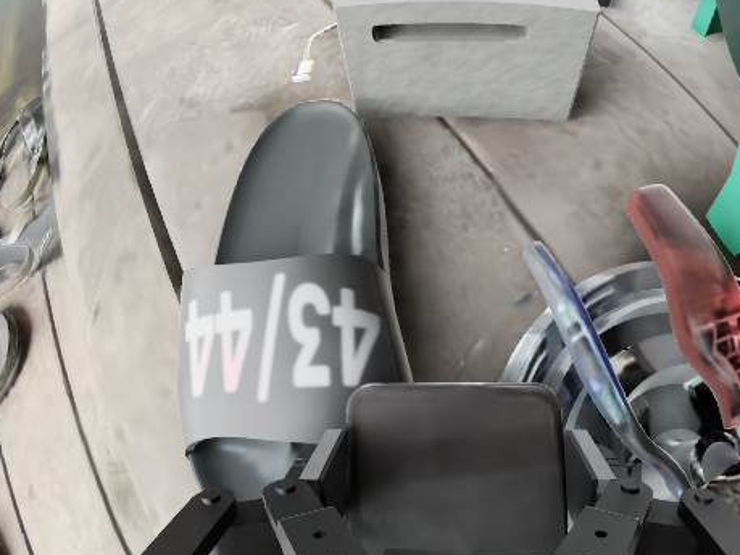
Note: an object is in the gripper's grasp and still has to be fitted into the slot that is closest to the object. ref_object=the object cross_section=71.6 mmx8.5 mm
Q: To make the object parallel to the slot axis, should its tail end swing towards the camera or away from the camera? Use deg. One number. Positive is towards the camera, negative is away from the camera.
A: -7

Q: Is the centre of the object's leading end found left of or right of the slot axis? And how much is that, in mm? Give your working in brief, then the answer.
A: Leading end at (453, 383), slot at (451, 32)
Gap along the axis ≈ 171.6 mm
Pushed straight in, it lands at (451, 42)
Its miss has a component of 0.3 px left
Scale that way ≈ 2.1 px/mm
Offset = 0.3 / 2.1 = 0.1 mm
So: 0.1 mm left

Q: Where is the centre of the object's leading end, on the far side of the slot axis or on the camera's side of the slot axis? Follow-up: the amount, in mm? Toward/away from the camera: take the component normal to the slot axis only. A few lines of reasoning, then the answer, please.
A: Leading end at (453, 383), slot at (451, 32)
Gap along the axis ≈ 171.6 mm
Pushed straight in, it lands at (451, 42)
Its miss has a component of 10.4 px away from the camera
Scale that way ≈ 1.51 px/mm
Offset = 10.4 / 1.51 = 6.9 mm
So: 6.9 mm to the far side

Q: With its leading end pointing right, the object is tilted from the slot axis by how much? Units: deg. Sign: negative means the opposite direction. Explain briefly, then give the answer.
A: Leading end at (453, 383)
50 mm back along its center line: (454, 535)
If it were straight, that would be at (454, 535)
The difference has a component of 0.0 px left
At about 3.15 px/mm, that's 0.0 / 3.15 = 0.0 mm
Its tail end leans asin(0.0 / 50) = 0° that way
So: 0

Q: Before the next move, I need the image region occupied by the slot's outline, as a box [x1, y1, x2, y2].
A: [372, 22, 531, 43]

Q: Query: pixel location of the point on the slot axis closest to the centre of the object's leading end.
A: (454, 379)
